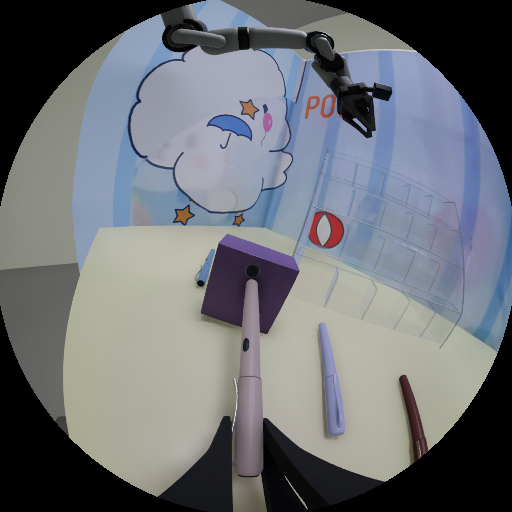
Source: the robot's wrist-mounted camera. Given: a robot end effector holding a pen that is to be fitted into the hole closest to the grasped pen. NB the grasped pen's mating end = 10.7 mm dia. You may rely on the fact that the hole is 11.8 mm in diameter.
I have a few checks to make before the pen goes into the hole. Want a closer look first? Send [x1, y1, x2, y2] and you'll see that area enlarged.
[200, 230, 300, 330]
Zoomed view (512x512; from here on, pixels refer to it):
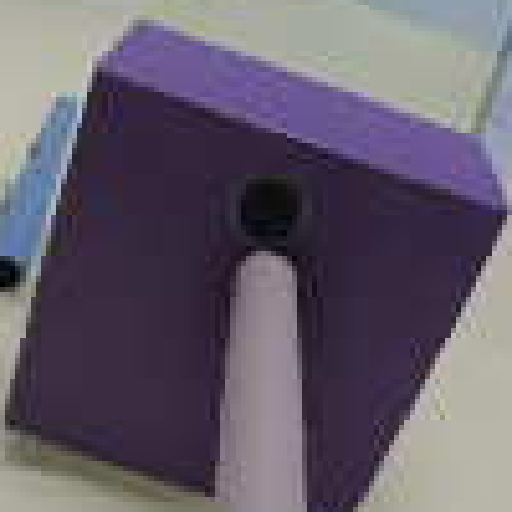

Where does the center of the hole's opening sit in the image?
(268, 211)

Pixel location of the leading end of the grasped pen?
(265, 269)

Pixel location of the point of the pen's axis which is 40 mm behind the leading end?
(261, 456)

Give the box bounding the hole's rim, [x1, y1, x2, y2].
[233, 178, 304, 242]

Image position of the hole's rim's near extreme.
(273, 178)

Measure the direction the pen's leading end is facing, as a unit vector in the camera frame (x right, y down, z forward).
[0.00, -0.53, 0.85]

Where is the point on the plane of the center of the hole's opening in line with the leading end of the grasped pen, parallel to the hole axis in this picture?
(266, 261)

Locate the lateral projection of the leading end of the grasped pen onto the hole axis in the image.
(267, 218)

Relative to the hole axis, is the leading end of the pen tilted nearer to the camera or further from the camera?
Nearer

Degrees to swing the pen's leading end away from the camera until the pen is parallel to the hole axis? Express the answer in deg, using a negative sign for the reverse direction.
12

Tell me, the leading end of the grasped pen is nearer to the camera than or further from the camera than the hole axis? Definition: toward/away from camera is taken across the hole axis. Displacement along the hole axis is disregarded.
Further

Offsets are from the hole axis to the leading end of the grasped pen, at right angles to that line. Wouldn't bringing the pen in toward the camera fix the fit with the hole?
Yes

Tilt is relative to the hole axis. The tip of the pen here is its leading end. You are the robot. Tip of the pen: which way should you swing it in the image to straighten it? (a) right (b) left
a

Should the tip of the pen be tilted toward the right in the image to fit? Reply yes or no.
yes
